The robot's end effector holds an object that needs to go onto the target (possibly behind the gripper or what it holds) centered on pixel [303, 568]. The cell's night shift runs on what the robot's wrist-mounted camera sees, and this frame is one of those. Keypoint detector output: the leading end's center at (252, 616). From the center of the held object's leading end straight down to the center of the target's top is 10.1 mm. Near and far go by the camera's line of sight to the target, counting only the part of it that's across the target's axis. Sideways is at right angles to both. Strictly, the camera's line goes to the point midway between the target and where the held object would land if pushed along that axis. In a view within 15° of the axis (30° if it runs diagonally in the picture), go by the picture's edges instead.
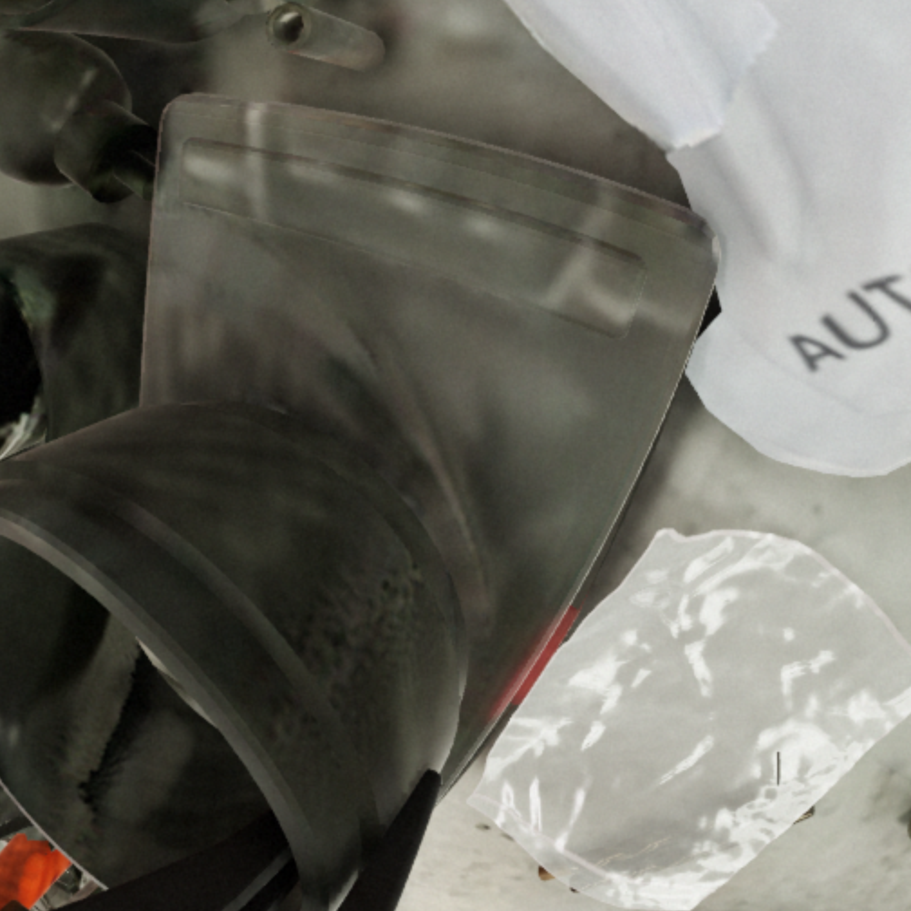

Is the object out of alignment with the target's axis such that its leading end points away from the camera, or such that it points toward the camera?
Away
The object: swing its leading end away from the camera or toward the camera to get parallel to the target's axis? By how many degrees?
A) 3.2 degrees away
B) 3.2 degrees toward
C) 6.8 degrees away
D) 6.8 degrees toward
B
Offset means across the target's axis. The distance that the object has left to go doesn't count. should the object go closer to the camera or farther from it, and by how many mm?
closer to the camera, 16.1 mm
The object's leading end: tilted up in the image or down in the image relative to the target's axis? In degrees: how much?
Down, 1.1 degrees
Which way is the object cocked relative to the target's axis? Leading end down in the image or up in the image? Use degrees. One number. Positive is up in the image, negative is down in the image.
-1.1
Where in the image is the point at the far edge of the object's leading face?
(167, 693)
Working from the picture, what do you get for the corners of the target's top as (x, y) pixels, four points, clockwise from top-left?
(159, 106), (709, 243), (387, 851), (131, 683)
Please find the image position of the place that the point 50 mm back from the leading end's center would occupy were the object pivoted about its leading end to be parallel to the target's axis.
(118, 736)
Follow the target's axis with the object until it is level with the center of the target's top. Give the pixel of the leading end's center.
(273, 596)
